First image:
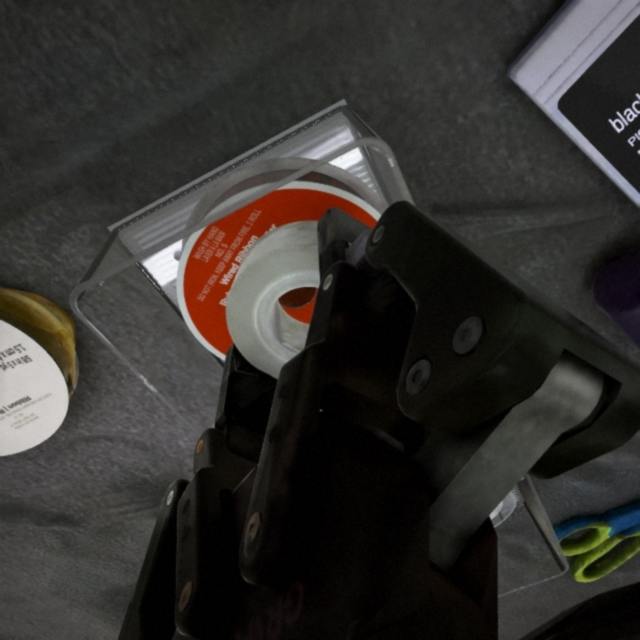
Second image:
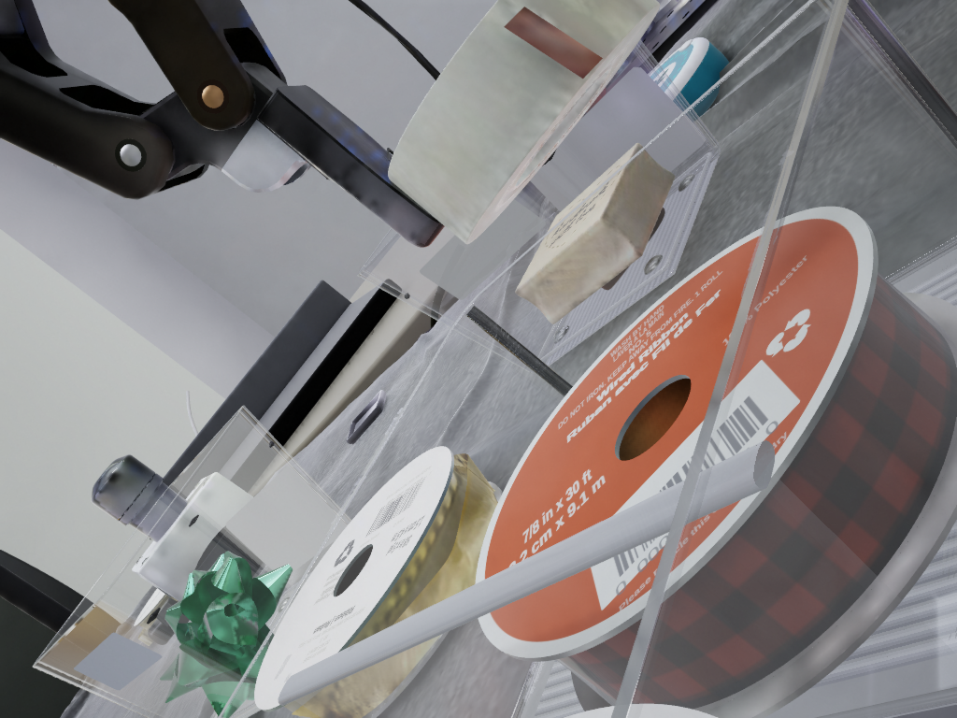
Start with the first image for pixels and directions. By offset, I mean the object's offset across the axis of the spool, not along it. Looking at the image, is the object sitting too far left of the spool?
No
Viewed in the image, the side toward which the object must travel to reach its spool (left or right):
Left
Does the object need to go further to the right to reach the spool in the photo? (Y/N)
N
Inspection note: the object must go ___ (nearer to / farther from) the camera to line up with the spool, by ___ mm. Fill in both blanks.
Farther from, 27.9 mm
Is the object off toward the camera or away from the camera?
toward the camera
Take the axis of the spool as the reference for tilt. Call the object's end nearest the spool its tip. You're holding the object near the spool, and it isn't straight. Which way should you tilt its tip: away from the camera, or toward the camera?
toward
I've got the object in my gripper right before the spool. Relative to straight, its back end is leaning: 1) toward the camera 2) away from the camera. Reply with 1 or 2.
1
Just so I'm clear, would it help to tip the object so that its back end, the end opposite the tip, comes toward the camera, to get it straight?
No
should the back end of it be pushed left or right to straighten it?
right
